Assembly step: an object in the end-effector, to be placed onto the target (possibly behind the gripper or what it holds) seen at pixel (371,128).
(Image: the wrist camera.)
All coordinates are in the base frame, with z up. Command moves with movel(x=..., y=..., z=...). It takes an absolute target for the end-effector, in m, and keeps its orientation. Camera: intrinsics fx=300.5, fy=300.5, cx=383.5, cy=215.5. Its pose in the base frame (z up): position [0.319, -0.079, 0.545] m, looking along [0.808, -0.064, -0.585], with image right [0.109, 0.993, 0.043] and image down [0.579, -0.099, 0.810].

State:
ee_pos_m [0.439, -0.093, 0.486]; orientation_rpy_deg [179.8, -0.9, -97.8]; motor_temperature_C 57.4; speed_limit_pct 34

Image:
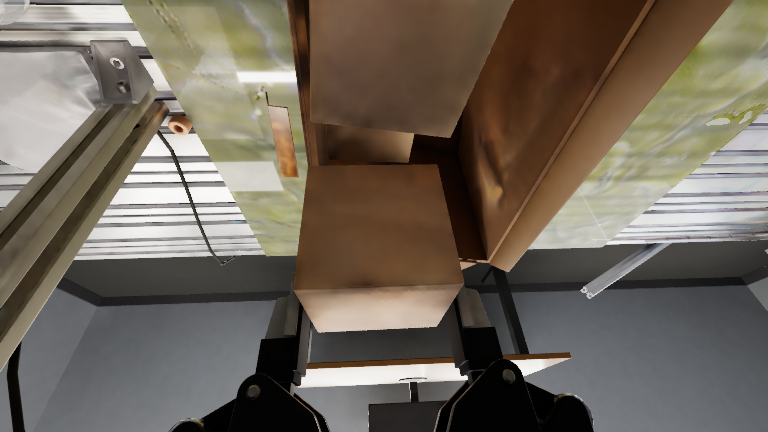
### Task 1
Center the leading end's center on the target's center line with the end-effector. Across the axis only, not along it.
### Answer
movel(x=0.439, y=-0.093, z=0.486)

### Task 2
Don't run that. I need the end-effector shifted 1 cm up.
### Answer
movel(x=0.439, y=-0.093, z=0.496)

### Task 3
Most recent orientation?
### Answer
[179.8, -0.9, -97.8]
